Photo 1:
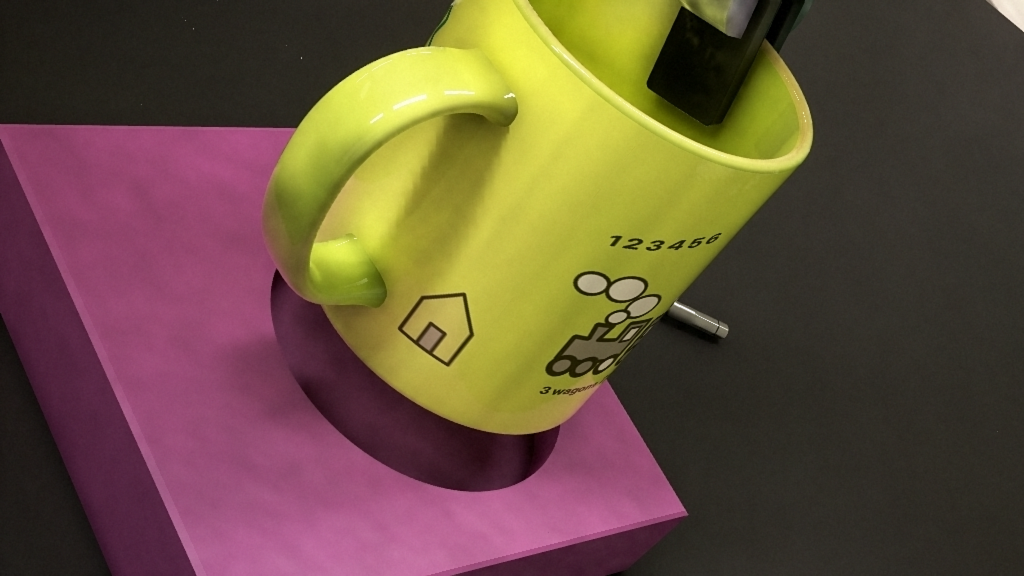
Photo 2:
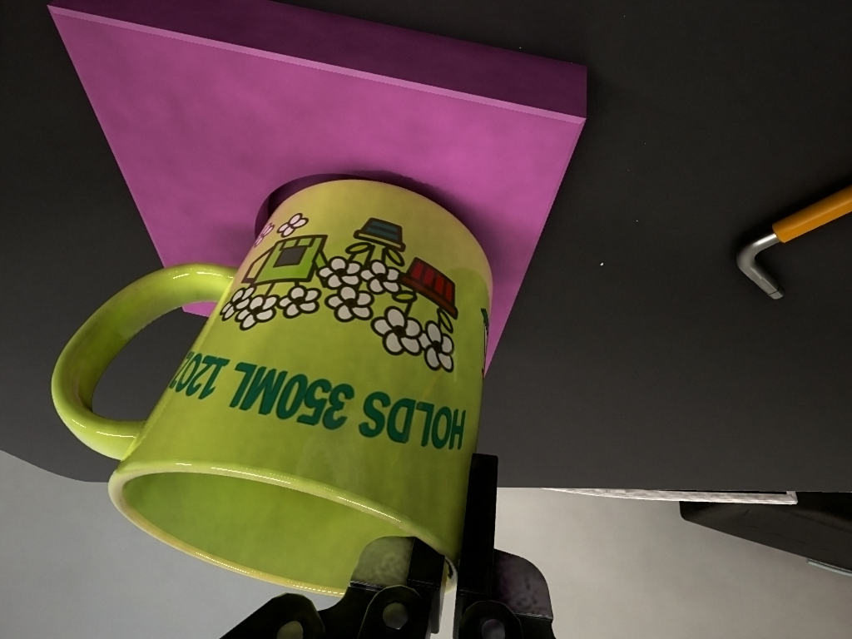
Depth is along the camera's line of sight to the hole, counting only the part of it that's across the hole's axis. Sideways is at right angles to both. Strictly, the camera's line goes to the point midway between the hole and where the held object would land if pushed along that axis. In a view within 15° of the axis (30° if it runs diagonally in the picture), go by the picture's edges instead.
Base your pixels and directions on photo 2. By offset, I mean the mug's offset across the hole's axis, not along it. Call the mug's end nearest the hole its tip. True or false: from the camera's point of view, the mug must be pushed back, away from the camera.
True
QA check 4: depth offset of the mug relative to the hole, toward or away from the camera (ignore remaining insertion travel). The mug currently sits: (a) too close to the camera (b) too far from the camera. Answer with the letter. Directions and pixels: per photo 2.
a
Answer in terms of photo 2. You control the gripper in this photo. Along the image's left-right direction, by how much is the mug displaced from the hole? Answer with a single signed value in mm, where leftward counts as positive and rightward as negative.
-6 mm
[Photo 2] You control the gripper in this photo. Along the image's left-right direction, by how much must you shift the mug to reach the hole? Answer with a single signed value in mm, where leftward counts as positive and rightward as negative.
+6 mm
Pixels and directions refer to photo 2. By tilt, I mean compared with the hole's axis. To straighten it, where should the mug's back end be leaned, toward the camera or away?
It should be leaned away from the camera.
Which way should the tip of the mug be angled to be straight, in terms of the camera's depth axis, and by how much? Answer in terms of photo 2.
Toward the camera, 3°
